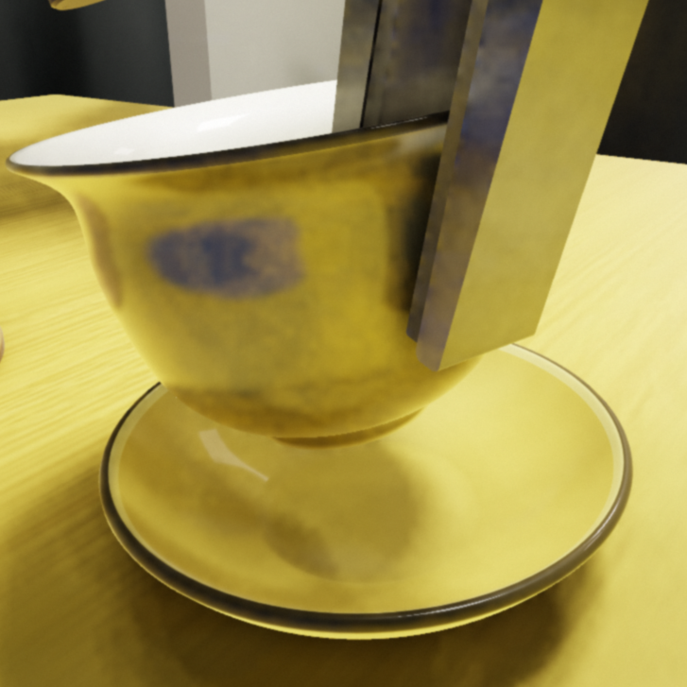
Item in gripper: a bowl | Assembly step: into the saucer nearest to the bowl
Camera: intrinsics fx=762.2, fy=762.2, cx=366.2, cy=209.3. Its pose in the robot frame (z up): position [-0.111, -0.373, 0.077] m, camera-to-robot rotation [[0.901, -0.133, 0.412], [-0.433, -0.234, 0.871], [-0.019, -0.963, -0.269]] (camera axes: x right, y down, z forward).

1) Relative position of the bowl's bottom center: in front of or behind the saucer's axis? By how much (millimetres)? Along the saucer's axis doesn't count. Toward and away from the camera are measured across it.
Behind, 0.7 mm

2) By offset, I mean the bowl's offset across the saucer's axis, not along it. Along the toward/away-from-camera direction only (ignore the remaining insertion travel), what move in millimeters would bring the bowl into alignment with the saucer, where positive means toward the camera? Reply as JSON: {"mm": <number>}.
{"mm": 0.7}

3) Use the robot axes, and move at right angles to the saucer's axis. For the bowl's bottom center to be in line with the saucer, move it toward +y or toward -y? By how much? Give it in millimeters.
-y, 2.2 mm

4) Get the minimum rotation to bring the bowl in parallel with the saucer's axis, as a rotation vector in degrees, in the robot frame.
[5, 6, 0]

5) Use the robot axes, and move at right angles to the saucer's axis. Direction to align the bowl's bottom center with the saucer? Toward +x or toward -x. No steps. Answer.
+x

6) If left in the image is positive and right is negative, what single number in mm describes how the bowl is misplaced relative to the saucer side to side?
+3.7 mm

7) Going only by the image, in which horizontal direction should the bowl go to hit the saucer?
Rightward

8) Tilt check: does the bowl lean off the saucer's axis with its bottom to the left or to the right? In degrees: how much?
Right, 7°

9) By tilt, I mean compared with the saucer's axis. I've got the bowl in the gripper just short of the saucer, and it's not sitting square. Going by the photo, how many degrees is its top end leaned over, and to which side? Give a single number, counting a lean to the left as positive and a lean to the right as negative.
7°

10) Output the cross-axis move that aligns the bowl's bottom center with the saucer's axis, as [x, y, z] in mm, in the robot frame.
[3.1, -2.2, 0.0]

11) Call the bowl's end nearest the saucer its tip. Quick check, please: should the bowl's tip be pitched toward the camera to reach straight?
No

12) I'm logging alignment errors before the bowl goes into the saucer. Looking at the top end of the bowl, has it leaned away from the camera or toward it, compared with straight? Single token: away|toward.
away
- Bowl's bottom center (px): (344, 401)
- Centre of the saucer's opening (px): (364, 423)
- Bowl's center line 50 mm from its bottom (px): (299, 137)
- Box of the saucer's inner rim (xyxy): [111, 324, 616, 607]
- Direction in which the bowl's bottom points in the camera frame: [0.15, 0.96, 0.23]
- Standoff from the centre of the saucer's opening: 4.3 mm
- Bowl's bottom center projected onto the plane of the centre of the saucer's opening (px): (344, 421)
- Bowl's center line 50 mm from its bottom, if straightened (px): (336, 135)
